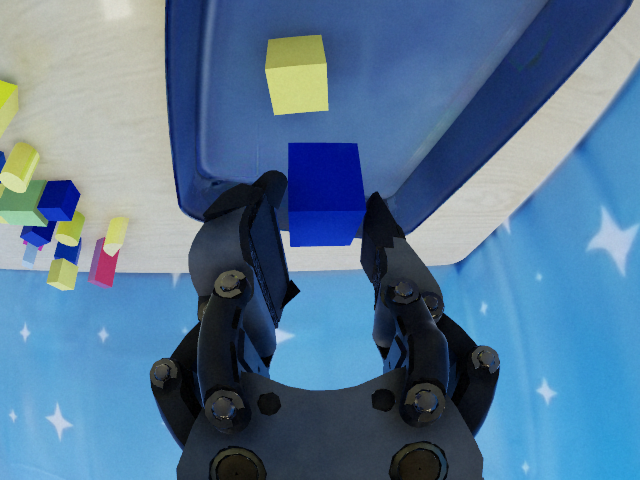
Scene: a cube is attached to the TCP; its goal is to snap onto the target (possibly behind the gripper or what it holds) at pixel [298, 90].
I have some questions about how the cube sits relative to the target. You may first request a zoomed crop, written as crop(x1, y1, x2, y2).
crop(220, 10, 510, 300)
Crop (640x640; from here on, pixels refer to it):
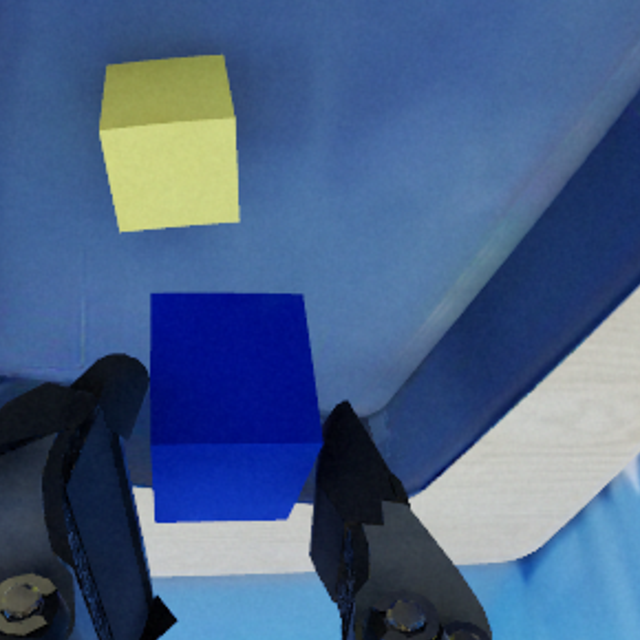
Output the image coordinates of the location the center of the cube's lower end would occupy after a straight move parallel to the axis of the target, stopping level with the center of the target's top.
[211, 233]
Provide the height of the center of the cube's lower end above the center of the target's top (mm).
36 mm
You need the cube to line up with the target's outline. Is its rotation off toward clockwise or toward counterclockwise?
It's off toward clockwise.
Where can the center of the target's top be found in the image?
[173, 178]
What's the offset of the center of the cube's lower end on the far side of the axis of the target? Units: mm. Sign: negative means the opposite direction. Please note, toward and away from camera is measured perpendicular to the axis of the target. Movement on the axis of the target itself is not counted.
17
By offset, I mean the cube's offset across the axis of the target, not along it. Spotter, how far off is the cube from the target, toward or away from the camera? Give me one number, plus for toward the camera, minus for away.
-17 mm
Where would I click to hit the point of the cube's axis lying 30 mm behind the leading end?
[228, 487]
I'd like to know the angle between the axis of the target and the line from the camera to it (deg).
35°
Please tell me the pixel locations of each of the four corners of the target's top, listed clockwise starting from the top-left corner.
[98, 130], [236, 117], [239, 222], [119, 233]
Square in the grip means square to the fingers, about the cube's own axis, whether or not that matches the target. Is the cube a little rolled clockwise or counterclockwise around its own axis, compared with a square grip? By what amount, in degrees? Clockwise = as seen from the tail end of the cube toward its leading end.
clockwise, 7°
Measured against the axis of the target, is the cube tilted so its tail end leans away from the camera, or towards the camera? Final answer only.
away
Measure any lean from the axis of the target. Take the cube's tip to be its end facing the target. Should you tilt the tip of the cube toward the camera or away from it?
away
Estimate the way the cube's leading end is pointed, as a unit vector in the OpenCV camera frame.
[-0.05, -0.93, 0.36]
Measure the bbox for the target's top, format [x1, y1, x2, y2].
[98, 117, 239, 233]
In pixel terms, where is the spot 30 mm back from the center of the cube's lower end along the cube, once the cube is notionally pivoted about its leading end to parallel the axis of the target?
[230, 480]
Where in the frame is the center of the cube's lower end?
[220, 348]
